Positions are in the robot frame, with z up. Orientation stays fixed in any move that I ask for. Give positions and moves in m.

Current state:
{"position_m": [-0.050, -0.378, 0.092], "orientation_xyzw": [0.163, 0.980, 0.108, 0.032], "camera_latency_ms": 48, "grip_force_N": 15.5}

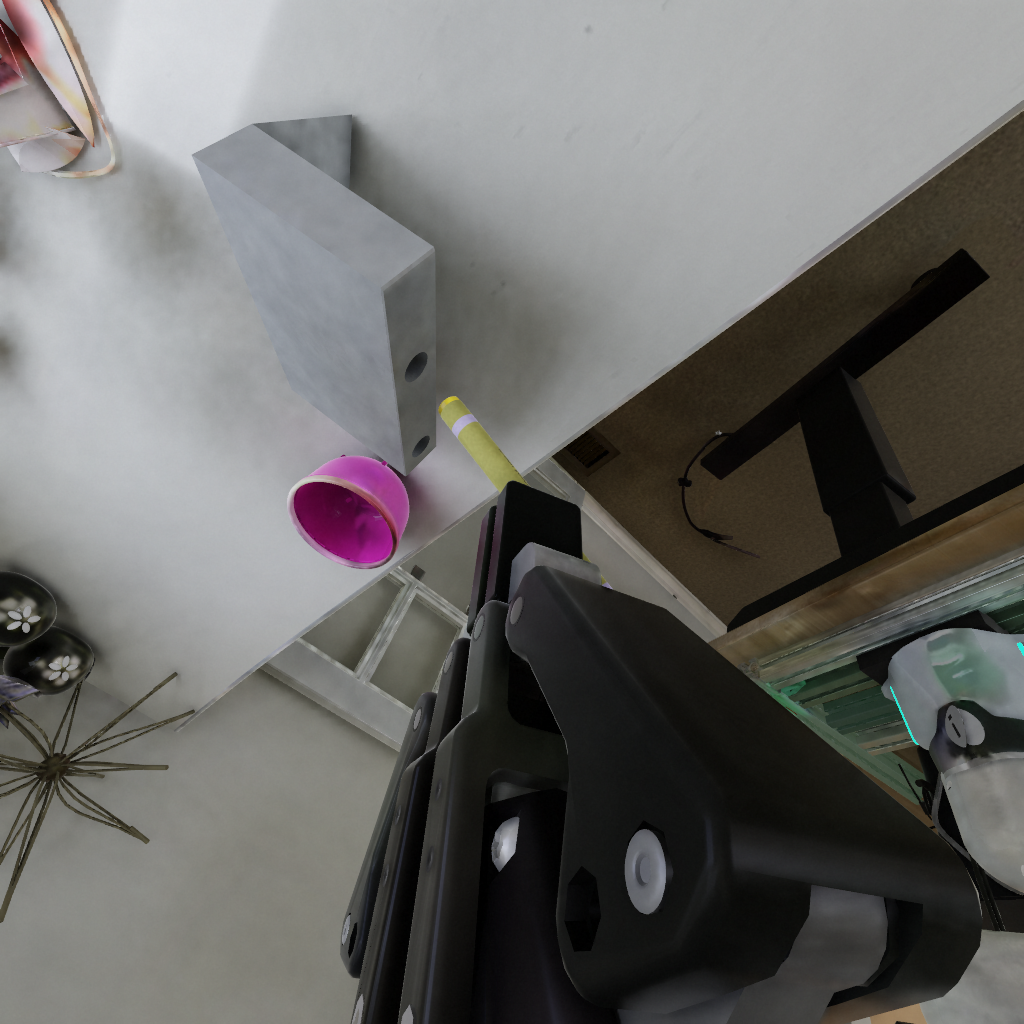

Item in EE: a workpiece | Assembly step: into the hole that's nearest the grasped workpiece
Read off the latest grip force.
15.5 N
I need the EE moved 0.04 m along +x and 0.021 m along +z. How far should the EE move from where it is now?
[0.040, 0.000, 0.021]
